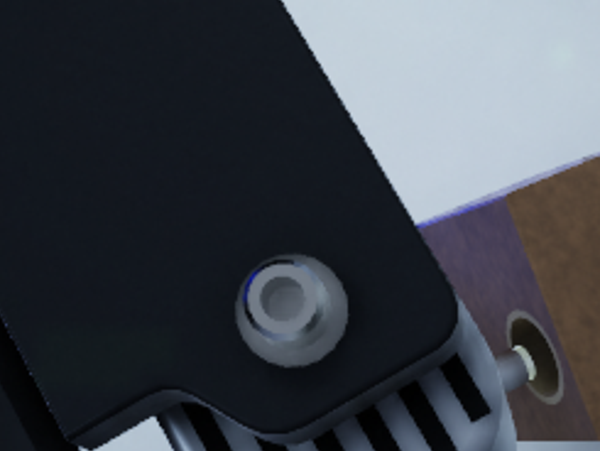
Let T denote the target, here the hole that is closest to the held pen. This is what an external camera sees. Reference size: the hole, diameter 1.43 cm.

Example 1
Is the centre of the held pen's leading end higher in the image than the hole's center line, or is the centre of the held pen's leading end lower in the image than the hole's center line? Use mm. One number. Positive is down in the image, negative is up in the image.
0.1
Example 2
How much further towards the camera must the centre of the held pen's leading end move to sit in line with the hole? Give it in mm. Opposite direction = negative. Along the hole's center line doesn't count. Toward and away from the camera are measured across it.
-0.2
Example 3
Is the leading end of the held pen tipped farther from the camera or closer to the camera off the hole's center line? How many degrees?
0°
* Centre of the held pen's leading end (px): (524, 362)
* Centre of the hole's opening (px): (534, 357)
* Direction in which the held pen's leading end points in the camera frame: [0.83, -0.40, 0.39]
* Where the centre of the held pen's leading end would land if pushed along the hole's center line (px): (535, 358)
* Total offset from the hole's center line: 0.2 mm
